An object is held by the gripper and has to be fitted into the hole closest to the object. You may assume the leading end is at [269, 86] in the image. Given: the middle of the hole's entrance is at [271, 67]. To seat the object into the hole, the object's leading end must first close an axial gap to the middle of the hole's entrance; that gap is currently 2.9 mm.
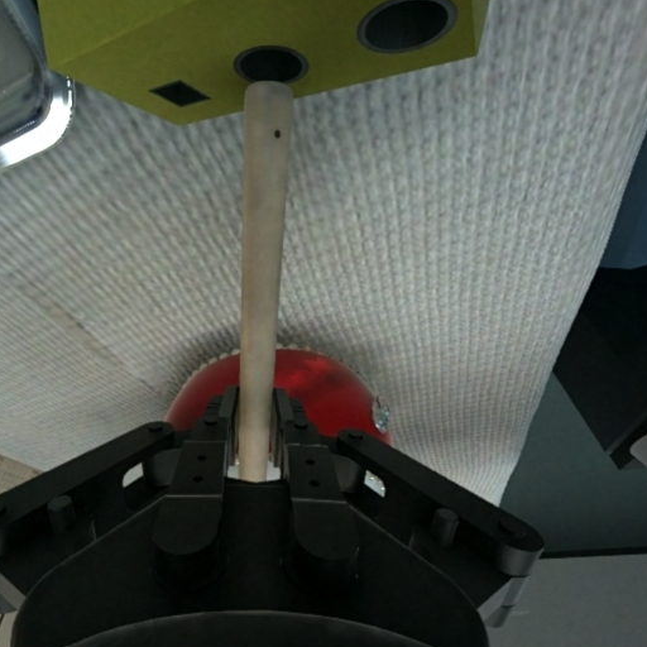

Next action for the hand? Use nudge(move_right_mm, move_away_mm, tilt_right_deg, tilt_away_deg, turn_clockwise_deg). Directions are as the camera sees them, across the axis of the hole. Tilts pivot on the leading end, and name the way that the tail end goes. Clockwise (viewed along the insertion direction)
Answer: nudge(0.3, -4.2, 1, -6, 0)
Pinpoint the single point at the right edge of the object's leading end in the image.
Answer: [293, 87]
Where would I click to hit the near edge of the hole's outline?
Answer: [271, 49]
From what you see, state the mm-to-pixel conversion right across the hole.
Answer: 3.3
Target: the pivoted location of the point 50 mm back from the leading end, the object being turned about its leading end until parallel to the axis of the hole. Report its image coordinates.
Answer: [263, 258]
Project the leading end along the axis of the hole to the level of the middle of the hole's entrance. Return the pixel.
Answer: [269, 74]
